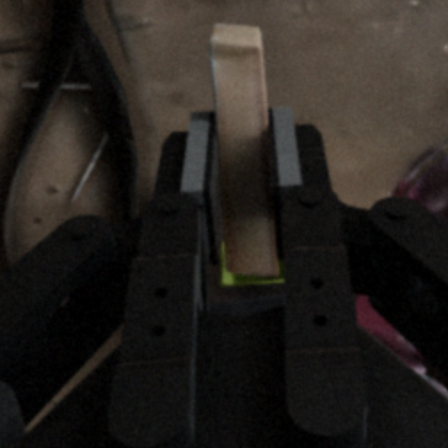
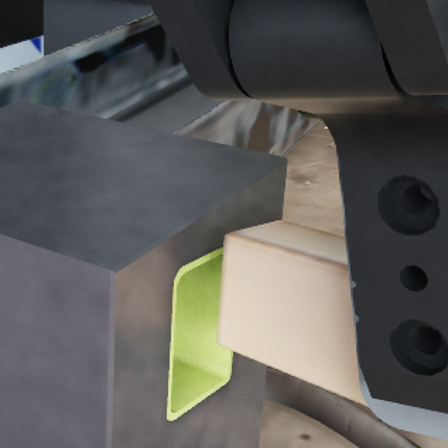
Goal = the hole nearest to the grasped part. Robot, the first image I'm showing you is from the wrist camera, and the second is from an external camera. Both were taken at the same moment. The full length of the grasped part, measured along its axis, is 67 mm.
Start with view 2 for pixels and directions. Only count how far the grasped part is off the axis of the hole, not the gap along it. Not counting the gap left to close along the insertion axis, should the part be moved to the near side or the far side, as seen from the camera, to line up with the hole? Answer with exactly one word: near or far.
far

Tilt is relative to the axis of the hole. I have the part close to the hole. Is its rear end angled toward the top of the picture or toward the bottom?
Bottom

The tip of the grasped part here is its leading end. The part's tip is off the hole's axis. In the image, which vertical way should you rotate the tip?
Down

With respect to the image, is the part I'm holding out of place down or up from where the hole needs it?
up

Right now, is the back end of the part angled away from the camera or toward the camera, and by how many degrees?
Toward the camera, 5 degrees

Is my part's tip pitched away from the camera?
Yes.
